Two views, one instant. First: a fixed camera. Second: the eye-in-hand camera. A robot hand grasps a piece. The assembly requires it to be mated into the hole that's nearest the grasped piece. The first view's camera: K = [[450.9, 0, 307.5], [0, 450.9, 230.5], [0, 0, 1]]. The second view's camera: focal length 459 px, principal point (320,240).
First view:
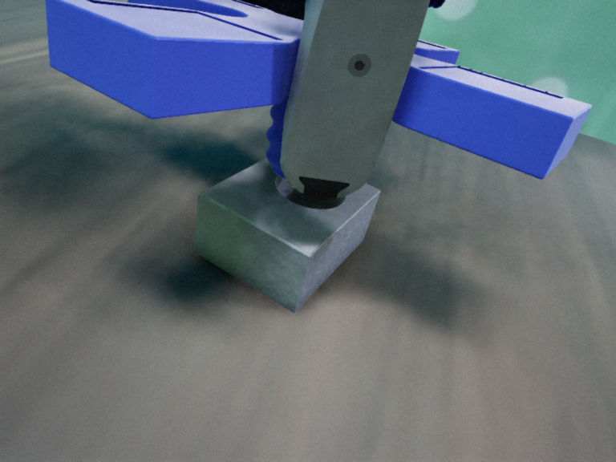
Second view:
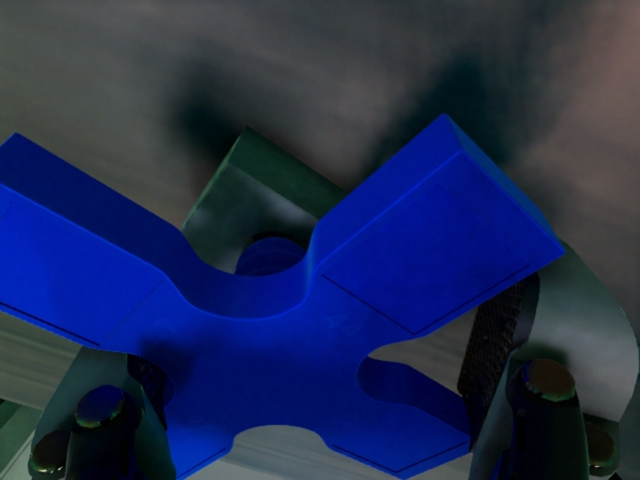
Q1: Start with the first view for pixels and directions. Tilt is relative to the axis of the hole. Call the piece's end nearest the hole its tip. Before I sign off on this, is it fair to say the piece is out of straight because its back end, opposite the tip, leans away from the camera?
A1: Yes
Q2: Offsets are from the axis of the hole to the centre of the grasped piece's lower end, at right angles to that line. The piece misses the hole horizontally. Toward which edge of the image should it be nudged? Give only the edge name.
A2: right
